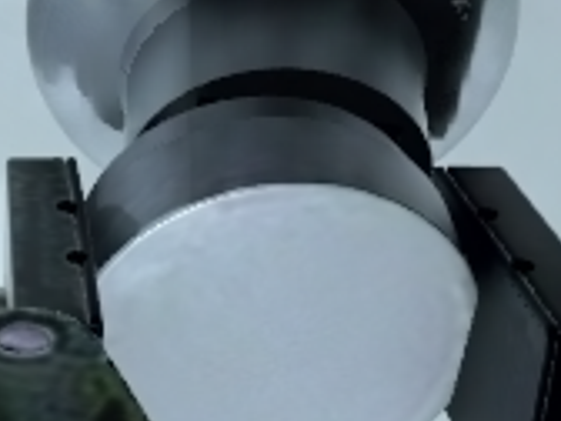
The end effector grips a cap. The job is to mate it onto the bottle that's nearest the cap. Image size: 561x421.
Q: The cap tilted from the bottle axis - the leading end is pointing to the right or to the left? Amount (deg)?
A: left, 6 degrees
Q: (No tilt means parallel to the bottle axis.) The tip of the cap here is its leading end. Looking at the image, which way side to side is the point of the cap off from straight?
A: Left
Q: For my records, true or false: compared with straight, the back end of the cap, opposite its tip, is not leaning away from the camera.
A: True
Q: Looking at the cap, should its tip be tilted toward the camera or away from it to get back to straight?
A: toward
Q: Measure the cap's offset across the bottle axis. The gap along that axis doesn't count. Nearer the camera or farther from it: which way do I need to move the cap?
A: Nearer the camera.
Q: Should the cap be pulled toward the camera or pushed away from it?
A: pulled
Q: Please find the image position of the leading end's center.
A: (249, 243)
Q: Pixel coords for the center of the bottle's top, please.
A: (275, 183)
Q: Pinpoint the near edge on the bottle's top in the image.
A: (270, 67)
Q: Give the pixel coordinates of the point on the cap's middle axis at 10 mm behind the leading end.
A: (263, 305)
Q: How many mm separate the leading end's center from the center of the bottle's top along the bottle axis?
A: 6 mm
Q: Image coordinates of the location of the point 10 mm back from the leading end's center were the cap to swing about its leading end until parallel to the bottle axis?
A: (252, 316)
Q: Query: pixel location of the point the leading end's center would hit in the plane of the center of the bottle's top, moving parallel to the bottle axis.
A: (247, 202)
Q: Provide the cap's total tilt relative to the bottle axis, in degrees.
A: 11 degrees
